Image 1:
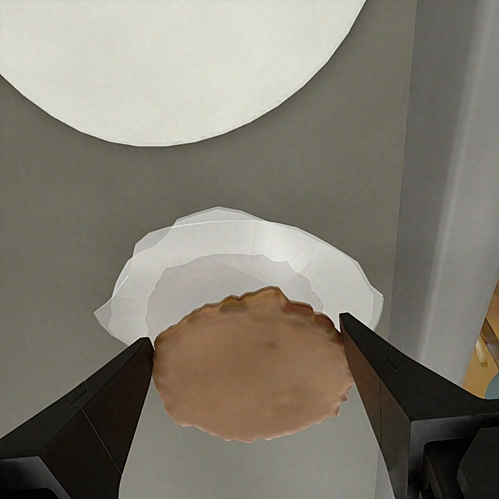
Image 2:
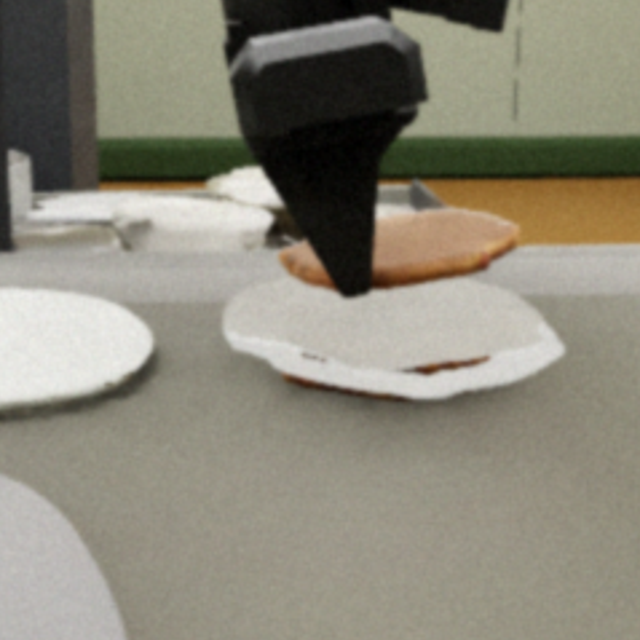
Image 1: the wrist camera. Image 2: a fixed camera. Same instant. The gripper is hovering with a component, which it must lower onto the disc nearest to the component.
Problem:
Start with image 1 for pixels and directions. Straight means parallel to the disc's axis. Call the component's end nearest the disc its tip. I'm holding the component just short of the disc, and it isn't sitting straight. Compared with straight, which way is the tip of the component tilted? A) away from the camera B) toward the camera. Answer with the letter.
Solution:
A
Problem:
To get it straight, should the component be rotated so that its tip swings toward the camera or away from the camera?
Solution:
Toward the camera
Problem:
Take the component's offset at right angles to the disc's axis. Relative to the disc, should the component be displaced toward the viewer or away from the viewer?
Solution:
Toward the viewer
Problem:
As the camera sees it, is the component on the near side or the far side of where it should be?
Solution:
the far side
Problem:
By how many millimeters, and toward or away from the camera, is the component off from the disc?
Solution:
5 mm away from the camera.
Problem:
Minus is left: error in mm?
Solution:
6 mm
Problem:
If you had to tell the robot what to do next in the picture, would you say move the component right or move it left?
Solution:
I'd say move it left.
